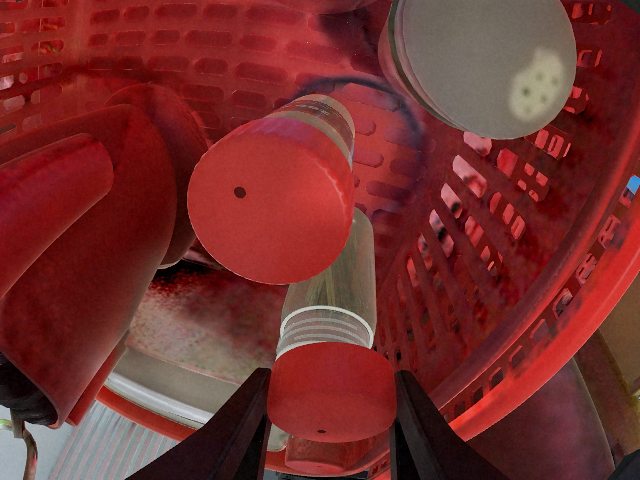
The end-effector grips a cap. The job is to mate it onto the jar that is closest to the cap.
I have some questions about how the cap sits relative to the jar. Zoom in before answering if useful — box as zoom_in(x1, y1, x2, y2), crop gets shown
zoom_in(250, 280, 450, 480)
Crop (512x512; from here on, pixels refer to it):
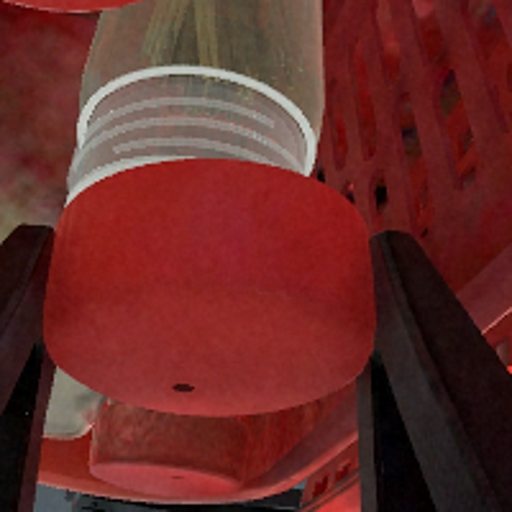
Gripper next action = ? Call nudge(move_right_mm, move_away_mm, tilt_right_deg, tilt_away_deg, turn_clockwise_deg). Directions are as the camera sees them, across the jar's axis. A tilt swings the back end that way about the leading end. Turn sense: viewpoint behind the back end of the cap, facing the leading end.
nudge(-4.3, 2.2, -3, 2, 0)
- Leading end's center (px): (212, 254)
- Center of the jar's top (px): (183, 235)
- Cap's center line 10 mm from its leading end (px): (209, 317)
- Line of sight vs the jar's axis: 58 degrees
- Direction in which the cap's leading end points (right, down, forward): [0.06, -0.52, 0.85]
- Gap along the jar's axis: 4 mm
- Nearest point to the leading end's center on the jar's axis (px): (180, 258)
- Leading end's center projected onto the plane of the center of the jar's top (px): (214, 230)
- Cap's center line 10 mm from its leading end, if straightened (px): (204, 318)
